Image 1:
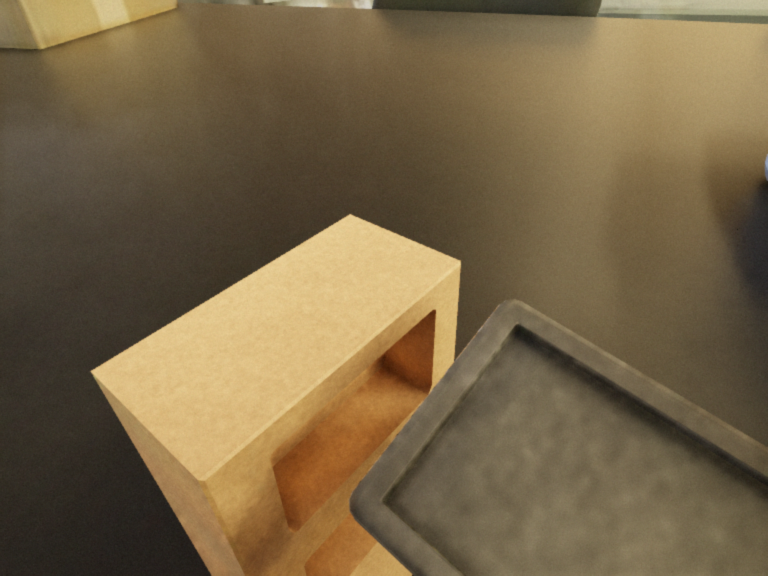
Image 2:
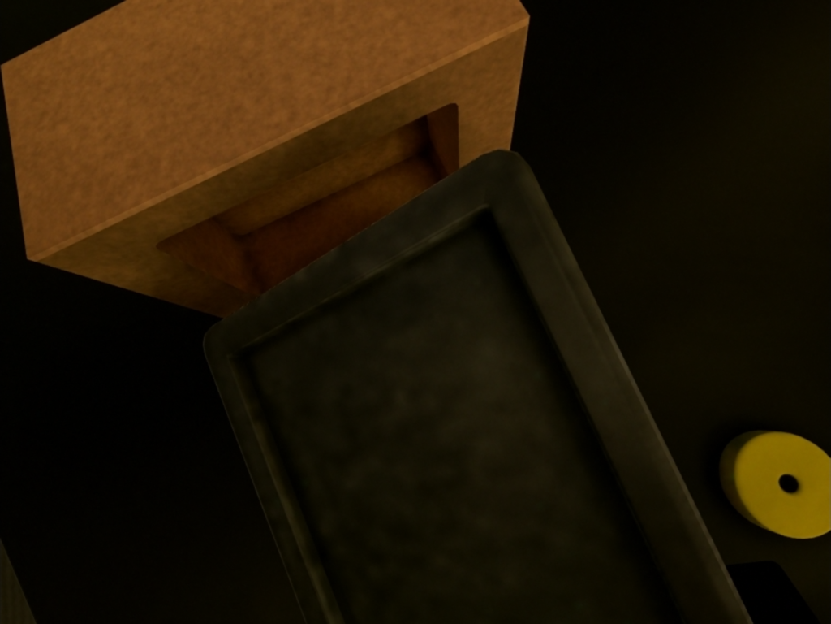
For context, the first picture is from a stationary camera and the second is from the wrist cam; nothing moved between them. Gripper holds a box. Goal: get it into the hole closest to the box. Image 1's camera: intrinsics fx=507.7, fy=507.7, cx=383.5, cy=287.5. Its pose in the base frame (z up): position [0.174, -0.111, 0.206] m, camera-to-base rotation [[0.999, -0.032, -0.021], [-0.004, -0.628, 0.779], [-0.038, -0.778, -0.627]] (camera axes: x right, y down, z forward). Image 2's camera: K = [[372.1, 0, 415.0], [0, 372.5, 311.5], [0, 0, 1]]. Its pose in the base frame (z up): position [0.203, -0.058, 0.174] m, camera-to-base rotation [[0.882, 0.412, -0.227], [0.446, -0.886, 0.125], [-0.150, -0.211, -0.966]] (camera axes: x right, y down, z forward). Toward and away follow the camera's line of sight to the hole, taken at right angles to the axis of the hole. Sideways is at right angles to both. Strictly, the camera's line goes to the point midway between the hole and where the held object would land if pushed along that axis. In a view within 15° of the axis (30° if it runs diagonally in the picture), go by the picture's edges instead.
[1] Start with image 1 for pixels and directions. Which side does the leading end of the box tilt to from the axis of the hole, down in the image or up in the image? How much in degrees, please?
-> Up, 4°
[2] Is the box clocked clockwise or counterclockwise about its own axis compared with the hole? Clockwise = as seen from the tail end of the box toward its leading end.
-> Counterclockwise
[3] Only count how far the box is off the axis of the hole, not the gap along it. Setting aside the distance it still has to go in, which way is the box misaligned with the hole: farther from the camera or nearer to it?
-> Nearer
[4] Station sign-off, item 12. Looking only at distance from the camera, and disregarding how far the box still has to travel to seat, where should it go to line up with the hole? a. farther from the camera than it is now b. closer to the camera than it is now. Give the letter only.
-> a
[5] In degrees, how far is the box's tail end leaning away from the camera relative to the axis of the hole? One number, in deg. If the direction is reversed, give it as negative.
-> 6
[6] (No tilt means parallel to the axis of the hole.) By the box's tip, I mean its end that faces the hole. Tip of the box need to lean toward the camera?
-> No
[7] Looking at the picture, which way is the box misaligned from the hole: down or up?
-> Up
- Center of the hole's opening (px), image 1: (367, 416)
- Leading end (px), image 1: (435, 414)
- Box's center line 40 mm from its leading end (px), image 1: (627, 557)
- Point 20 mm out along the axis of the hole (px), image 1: (441, 467)
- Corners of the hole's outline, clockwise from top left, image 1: (266, 457), (435, 307), (432, 390), (291, 536)
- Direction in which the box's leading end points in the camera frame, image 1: [-0.75, -0.49, 0.44]
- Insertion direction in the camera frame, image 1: [-0.76, -0.38, 0.52]
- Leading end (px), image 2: (375, 264)
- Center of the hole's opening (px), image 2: (334, 220)
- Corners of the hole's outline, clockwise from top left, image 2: (146, 247), (456, 99), (462, 202), (257, 296)
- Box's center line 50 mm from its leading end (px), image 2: (513, 597)
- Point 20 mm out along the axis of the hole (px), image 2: (372, 318)
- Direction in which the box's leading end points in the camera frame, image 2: [-0.39, -0.91, 0.13]
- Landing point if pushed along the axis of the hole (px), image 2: (343, 186)
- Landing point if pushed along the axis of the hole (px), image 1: (379, 379)
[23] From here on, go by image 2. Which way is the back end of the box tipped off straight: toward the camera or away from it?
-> The back end is tipped away from the camera.
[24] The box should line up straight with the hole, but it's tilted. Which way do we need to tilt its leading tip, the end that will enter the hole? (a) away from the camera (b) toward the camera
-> a
